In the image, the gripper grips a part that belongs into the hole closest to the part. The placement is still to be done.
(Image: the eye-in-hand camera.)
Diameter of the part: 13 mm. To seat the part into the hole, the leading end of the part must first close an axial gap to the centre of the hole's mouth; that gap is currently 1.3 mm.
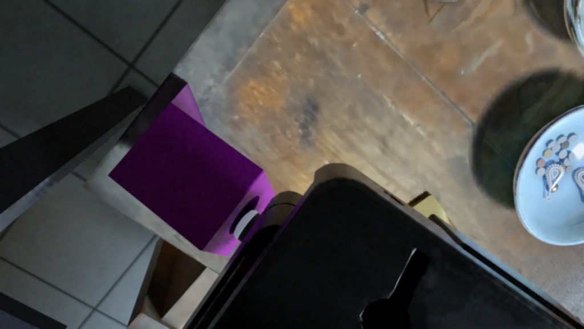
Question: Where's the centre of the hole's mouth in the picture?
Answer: (244, 214)

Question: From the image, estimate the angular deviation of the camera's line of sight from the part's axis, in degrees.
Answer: 81.5°

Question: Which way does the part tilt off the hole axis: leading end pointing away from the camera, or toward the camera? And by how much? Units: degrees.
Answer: toward, 3.9°

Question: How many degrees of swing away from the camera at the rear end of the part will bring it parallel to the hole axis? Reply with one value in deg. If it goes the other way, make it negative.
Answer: -3.9

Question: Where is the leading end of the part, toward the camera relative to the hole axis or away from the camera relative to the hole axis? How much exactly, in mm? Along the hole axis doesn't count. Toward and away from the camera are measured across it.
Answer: toward, 4.6 mm

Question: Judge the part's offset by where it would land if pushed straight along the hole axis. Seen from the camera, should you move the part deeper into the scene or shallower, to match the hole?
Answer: Deeper

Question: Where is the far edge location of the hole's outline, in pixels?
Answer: (248, 218)

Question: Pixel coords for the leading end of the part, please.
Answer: (241, 220)

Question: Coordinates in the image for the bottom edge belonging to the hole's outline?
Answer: (229, 234)

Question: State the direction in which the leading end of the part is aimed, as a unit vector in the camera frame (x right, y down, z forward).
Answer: [-0.80, -0.59, 0.13]

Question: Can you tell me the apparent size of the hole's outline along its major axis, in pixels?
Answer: 48 px

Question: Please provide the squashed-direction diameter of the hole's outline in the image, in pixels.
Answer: 10 px

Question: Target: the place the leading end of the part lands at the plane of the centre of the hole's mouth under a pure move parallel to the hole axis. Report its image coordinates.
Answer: (238, 218)

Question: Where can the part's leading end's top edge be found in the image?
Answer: (250, 207)

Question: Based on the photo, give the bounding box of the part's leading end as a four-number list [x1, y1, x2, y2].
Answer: [231, 207, 250, 233]

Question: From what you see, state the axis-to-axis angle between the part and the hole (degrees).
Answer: 3.9°
